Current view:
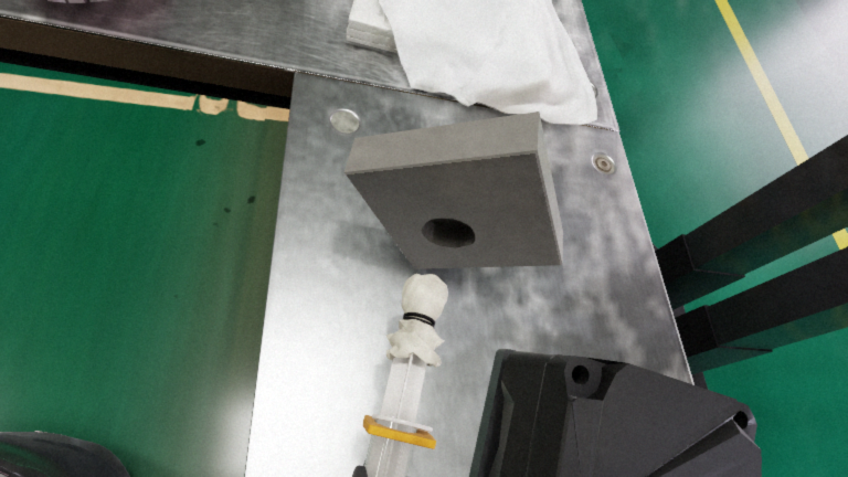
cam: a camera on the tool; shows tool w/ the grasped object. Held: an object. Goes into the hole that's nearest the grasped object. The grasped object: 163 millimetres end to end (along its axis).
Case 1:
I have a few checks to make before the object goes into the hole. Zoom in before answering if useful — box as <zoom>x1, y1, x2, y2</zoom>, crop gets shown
<zoom>300, 190, 570, 460</zoom>
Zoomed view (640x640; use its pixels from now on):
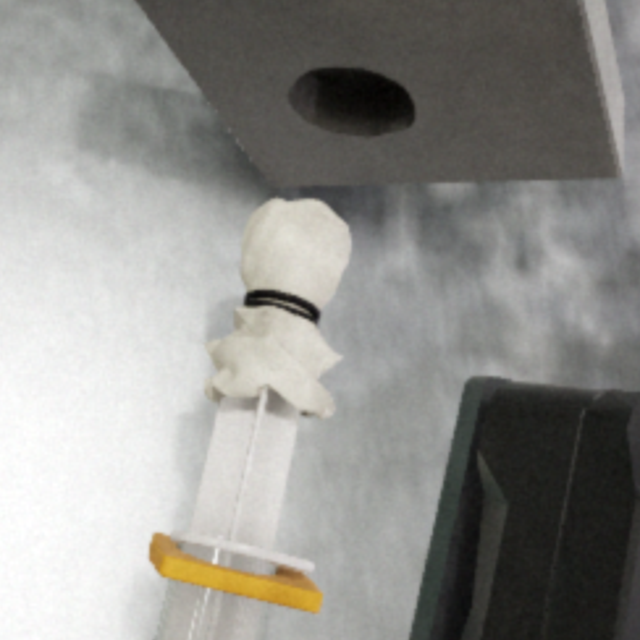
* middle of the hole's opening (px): [352, 104]
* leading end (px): [307, 206]
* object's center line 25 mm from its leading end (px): [277, 339]
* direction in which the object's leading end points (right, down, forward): [0.21, -0.89, 0.40]
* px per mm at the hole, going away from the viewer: 2.7
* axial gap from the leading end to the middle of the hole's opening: 23.4 mm
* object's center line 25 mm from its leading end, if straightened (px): [284, 335]
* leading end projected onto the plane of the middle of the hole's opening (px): [326, 98]

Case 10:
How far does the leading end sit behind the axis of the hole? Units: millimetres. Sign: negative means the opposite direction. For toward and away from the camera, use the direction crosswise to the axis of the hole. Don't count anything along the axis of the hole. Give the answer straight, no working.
-0.5

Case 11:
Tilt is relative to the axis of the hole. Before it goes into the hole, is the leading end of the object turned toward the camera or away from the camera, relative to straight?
toward

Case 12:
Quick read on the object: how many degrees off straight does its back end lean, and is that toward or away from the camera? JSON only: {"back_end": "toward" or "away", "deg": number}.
{"back_end": "away", "deg": 7.0}

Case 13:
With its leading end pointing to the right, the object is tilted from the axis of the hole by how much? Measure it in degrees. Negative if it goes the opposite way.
2.6

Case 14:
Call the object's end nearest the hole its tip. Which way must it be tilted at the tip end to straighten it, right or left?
left
